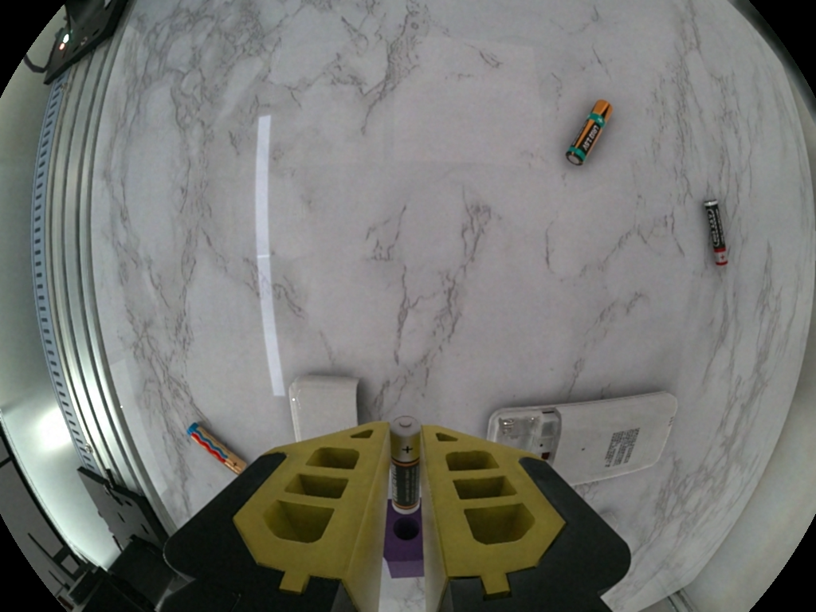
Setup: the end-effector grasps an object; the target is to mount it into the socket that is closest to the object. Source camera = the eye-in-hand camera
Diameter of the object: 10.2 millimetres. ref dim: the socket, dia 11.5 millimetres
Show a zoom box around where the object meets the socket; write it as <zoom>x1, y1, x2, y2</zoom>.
<zoom>340, 430, 470, 560</zoom>
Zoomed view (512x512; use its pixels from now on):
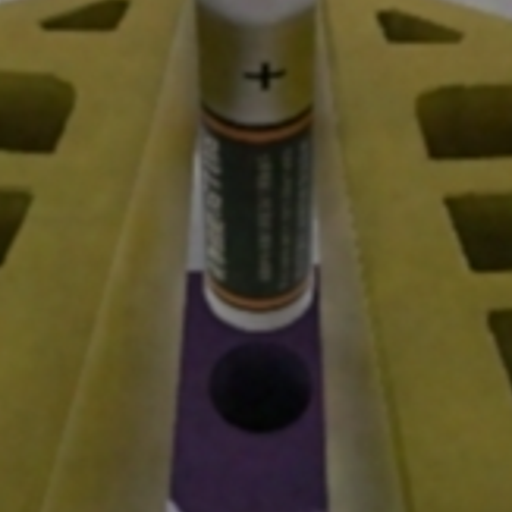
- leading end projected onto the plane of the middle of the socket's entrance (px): (259, 359)
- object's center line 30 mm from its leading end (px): (257, 94)
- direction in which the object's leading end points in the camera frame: [0.00, 0.93, 0.36]

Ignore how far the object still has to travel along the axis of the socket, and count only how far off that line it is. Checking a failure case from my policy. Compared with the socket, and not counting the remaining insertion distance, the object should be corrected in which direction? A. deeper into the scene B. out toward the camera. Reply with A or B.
B

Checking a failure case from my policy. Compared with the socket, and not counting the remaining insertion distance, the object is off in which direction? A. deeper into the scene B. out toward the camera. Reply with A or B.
A

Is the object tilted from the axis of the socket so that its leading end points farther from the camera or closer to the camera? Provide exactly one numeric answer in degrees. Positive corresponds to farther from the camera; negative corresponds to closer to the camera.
-11
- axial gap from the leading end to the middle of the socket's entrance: 21 mm
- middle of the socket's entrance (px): (260, 386)
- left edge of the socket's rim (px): (207, 386)
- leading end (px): (259, 291)
